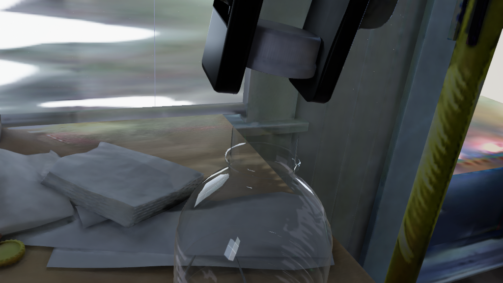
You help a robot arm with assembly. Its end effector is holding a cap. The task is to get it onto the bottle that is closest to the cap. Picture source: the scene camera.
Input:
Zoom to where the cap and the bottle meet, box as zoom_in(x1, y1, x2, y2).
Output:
zoom_in(140, 0, 420, 280)
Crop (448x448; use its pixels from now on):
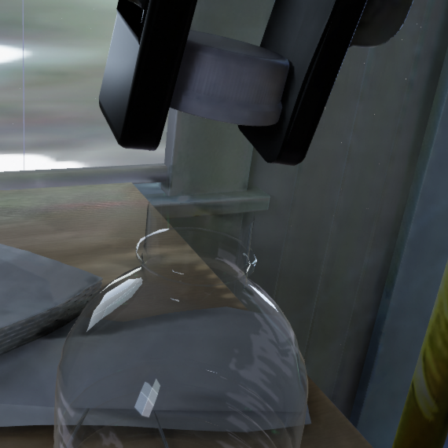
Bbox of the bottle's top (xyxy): [136, 224, 257, 279]
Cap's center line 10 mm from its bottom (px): [221, 54]
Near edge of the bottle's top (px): [193, 279]
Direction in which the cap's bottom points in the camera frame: [-0.21, 0.90, 0.38]
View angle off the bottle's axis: 64°
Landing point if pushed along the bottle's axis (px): [193, 253]
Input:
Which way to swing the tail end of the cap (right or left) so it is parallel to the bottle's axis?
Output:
Left
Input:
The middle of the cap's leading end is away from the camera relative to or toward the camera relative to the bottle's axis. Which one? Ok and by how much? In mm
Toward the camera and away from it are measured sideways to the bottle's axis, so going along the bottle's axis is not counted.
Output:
Toward, 2.0 mm
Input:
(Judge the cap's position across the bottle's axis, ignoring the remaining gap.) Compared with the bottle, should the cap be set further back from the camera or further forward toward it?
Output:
Further back
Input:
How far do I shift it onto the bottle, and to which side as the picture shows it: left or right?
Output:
0.8 mm to the right
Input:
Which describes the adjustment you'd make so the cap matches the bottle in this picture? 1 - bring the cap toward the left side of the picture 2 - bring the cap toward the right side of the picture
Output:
2
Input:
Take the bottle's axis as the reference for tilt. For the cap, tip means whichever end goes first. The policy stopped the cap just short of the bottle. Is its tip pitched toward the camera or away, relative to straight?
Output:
Its tip is pitched toward the camera.
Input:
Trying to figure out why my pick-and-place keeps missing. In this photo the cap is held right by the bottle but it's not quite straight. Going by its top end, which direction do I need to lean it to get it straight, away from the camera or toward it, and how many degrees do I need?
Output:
Toward the camera, 2°
